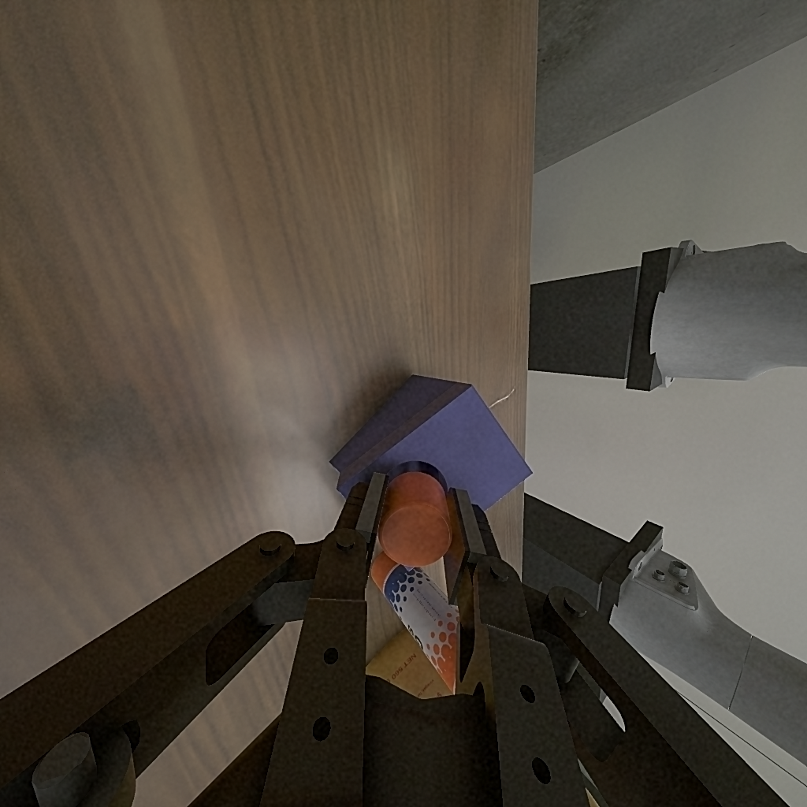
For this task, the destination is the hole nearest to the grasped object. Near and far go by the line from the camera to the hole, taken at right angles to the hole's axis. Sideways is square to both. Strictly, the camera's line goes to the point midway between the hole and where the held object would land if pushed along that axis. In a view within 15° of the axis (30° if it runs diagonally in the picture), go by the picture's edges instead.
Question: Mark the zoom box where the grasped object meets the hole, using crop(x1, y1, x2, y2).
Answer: crop(370, 420, 510, 560)
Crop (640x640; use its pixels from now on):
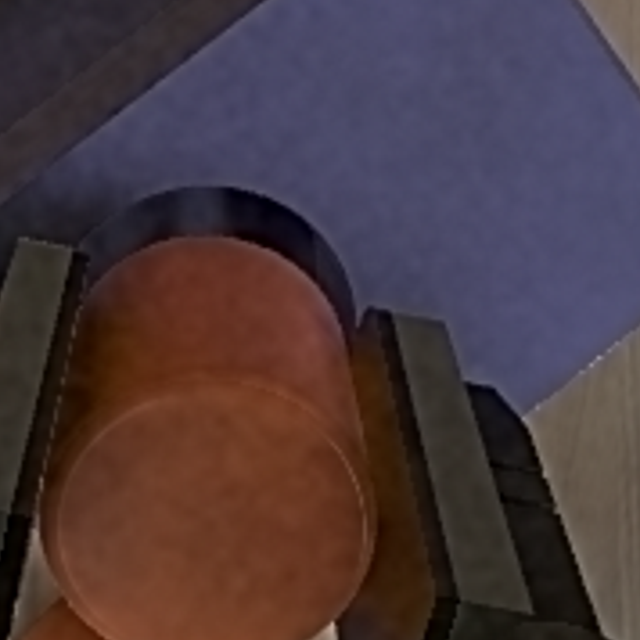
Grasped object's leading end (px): (205, 365)
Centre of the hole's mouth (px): (199, 342)
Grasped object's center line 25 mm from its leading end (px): (206, 535)
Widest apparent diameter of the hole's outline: 326 px
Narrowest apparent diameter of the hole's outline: 300 px
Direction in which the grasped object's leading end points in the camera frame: [0.04, -0.20, 0.98]
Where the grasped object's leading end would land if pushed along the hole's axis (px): (198, 346)
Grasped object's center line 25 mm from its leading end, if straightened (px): (261, 511)
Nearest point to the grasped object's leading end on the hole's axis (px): (207, 361)
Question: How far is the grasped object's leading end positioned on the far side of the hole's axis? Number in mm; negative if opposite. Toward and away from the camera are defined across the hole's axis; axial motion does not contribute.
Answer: 0.3
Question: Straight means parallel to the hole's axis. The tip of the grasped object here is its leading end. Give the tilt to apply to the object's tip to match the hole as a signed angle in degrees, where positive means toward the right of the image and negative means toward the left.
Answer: -11°
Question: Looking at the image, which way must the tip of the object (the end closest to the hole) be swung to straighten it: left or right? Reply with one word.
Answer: left
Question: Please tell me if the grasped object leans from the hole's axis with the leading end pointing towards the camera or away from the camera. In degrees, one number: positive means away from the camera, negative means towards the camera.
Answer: -1
